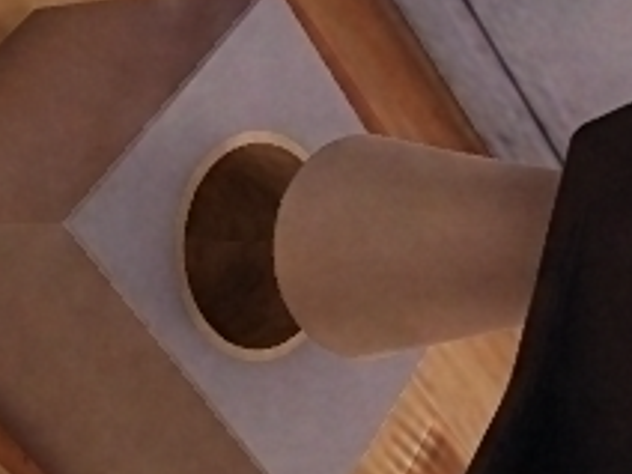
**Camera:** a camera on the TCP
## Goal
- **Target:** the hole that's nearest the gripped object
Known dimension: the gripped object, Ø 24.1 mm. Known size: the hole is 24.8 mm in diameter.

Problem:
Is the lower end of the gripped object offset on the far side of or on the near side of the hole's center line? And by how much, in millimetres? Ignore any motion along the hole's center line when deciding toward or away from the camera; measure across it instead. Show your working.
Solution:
Leading end at (363, 246), hole at (262, 245)
Gap along the axis ≈ 23.2 mm
Pushed straight in, it lands at (209, 247)
Its miss has a component of 52.6 px to the near side
Scale that way ≈ 6.24 px/mm
Offset = 52.6 / 6.24 = 8.4 mm
So: 8.4 mm to the near side

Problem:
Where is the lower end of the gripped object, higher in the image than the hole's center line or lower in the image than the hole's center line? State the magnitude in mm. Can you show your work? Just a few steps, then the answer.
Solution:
Leading end at (363, 246), hole at (262, 245)
Gap along the axis ≈ 23.2 mm
Pushed straight in, it lands at (209, 247)
Its miss has a component of 1.2 px toward the bottom of the picture
Scale that way ≈ 8.52 px/mm
Offset = 1.2 / 8.52 = 0.1 mm
So: 0.1 mm lower

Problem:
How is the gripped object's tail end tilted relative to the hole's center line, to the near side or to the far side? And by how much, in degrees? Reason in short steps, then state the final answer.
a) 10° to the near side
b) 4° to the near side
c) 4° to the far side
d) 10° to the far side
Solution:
Leading end at (363, 246)
20 mm back along its center line: (491, 245)
If it were straight, that would be at (515, 245)
The difference has a component of 20.7 px to the near side
At about 5.89 px/mm, that's 20.7 / 5.89 = 3.5 mm
Its tail end leans asin(3.5 / 20) = 10° that way, so its leading end points to the far side
So: a

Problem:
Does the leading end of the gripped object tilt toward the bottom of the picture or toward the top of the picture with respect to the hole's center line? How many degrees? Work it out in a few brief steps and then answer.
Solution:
Leading end at (363, 246)
20 mm back along its center line: (491, 245)
If it were straight, that would be at (515, 245)
The difference has a component of 0.2 px toward the top of the picture
At about 10.01 px/mm, that's 0.2 / 10.01 = 0.0 mm
Its tail end leans asin(0.0 / 20) = 0° that way
So: 0°

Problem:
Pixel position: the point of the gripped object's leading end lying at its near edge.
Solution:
(269, 246)

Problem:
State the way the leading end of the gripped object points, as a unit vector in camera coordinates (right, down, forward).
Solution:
[-0.75, 0.05, 0.66]

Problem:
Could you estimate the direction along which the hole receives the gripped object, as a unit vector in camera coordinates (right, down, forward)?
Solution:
[-0.85, 0.04, 0.52]
